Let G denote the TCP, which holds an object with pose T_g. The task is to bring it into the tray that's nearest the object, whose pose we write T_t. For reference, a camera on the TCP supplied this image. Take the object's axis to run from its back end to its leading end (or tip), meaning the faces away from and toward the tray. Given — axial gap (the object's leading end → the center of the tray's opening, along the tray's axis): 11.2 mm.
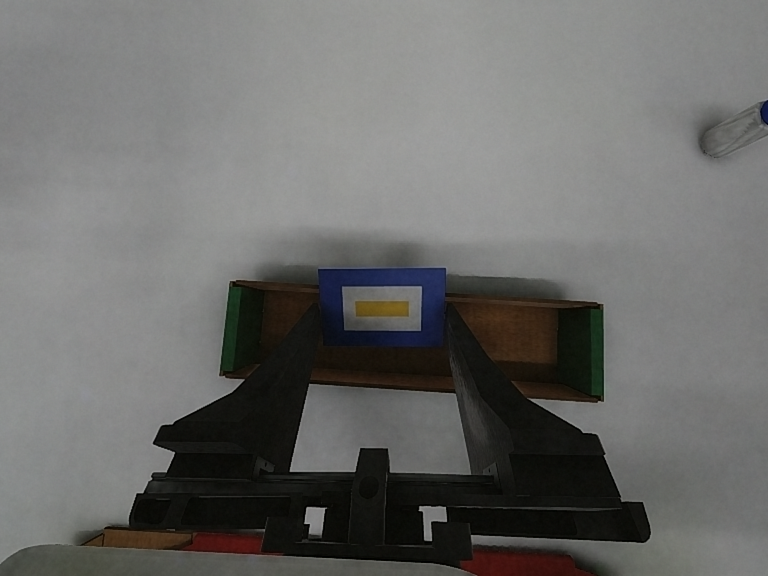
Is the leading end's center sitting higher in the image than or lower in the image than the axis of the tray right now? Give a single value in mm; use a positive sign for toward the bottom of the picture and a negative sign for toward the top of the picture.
-19.5
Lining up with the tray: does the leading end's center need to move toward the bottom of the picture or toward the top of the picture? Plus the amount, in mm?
Down, 19.5 mm
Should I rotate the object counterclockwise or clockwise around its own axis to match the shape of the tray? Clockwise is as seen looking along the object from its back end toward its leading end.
Clockwise
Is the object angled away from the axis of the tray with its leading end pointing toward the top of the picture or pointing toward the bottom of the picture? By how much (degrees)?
Up, 19°
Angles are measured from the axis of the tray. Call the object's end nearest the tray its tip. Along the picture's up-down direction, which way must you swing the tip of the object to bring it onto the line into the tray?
Downward
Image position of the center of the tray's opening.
[412, 339]
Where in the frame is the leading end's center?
[382, 307]
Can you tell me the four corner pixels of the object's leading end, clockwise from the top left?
[319, 268], [445, 267], [442, 344], [324, 344]
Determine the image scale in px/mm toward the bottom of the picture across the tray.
1.7
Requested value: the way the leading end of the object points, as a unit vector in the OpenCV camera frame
[0.04, -0.24, 0.97]
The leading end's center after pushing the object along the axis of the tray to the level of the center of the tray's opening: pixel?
[382, 307]
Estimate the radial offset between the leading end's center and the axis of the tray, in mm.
26.7 mm
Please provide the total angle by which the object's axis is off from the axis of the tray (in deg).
19°
